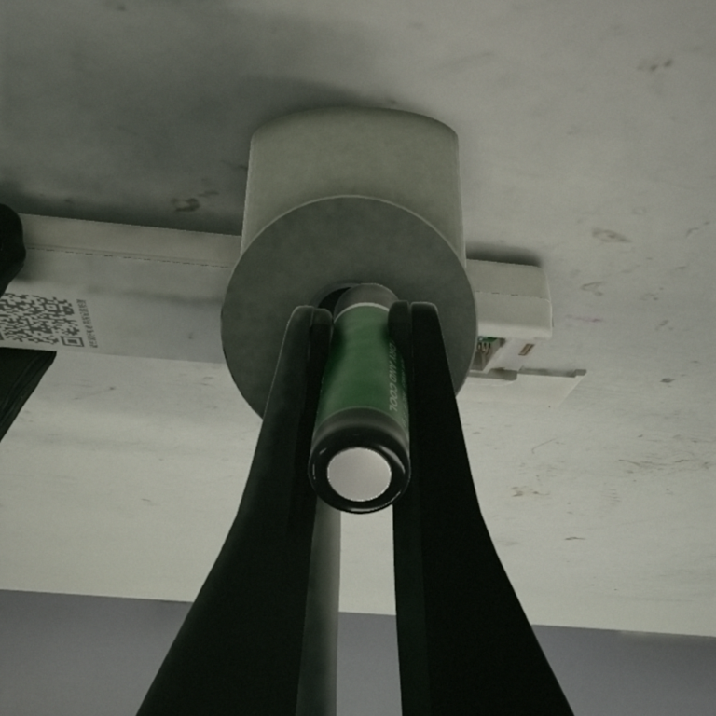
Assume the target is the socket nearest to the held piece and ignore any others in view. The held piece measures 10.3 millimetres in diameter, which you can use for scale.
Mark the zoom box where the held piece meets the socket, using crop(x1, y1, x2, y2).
crop(260, 140, 570, 450)
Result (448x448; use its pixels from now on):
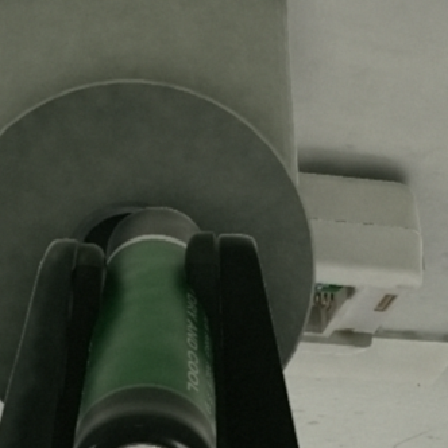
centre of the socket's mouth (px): (128, 267)
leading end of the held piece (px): (157, 247)
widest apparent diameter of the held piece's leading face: 95 px
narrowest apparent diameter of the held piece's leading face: 87 px
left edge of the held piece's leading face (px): (110, 247)
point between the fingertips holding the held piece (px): (158, 309)
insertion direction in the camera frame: [0.02, -0.03, 1.00]
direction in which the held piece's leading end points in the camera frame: [0.03, -0.42, 0.91]
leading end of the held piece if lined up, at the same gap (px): (122, 265)
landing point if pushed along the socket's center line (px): (158, 251)
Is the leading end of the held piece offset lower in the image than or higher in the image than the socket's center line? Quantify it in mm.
higher, 2 mm
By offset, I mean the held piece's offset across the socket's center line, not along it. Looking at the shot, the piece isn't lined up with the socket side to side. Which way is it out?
Right
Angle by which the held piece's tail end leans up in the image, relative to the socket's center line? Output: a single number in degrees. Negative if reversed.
-23
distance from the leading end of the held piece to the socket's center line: 4 mm
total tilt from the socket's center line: 23 deg
